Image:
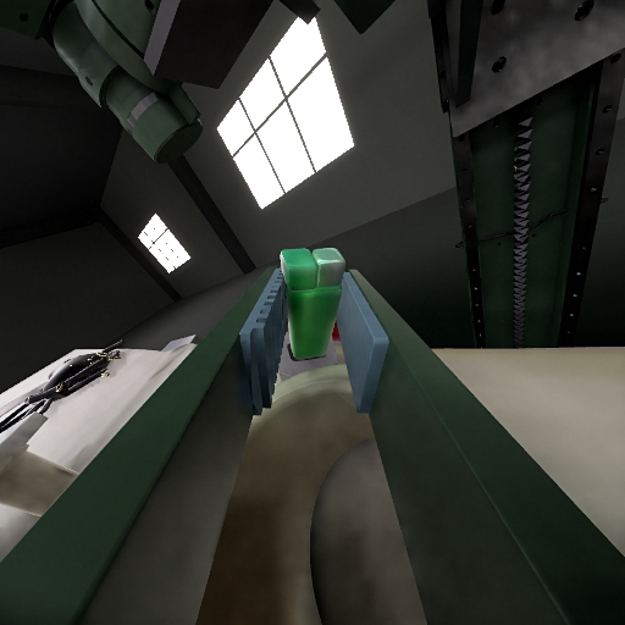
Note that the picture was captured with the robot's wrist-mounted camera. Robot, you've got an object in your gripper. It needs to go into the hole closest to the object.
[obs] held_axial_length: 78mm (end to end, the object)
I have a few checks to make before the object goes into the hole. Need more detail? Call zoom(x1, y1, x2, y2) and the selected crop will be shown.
zoom(250, 250, 400, 400)
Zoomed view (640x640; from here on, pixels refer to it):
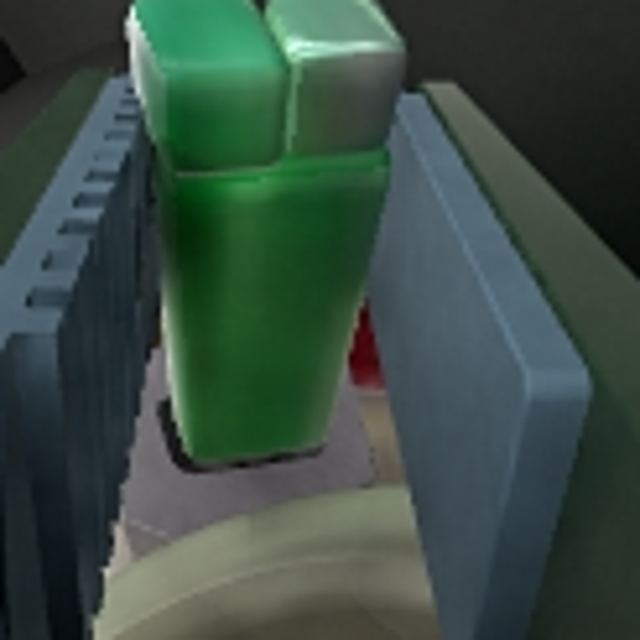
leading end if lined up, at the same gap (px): (240, 417)
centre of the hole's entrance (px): (240, 427)
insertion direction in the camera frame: [-0.04, 0.56, 0.83]
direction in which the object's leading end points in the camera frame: [-0.06, 0.56, 0.83]
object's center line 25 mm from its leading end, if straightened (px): (254, 353)
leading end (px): (249, 430)
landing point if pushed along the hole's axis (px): (248, 439)
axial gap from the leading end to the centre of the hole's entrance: 3.6 mm
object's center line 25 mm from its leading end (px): (257, 352)
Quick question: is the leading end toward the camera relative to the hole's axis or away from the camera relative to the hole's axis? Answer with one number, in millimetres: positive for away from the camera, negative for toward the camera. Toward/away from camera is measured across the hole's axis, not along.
-1.9
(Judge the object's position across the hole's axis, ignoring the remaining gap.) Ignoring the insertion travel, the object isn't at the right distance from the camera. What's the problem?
It's too close to the camera.
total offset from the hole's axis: 2.4 mm
